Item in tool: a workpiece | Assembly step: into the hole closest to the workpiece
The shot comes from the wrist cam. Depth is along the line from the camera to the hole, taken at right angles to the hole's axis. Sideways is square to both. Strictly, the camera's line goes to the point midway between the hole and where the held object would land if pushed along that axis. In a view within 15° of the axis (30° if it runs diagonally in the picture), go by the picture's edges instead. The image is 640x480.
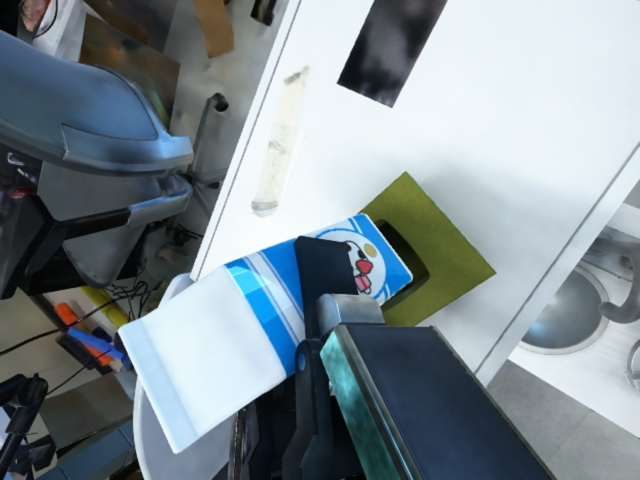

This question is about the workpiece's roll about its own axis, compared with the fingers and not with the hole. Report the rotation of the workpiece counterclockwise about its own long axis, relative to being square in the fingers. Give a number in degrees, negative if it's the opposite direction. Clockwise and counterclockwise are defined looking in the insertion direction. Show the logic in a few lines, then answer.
Across its leading end, its midline runs from (345, 232) to (390, 293)
Square in the fingers, that would run from (345, 232) to (391, 293)
So it's rolled about 1° clockwise
=> -1

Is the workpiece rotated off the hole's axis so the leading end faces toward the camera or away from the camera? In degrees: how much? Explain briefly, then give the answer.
Leading end at (367, 262)
50 mm back along its center line: (294, 303)
If it were straight, that would be at (330, 280)
The difference has a component of 48.6 px away from the camera
At about 2.28 px/mm, that's 48.6 / 2.28 = 21.3 mm
Its rear end leans asin(21.3 / 50) = 25° that way, so its leading end points toward the camera
=> toward, 25°

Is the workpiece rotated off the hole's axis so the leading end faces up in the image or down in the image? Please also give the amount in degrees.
0°
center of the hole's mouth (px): (378, 267)
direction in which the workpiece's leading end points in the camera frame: [0.69, -0.29, 0.66]
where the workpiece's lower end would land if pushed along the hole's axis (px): (373, 259)
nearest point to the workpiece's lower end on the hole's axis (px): (372, 271)
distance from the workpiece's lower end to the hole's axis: 5.6 mm
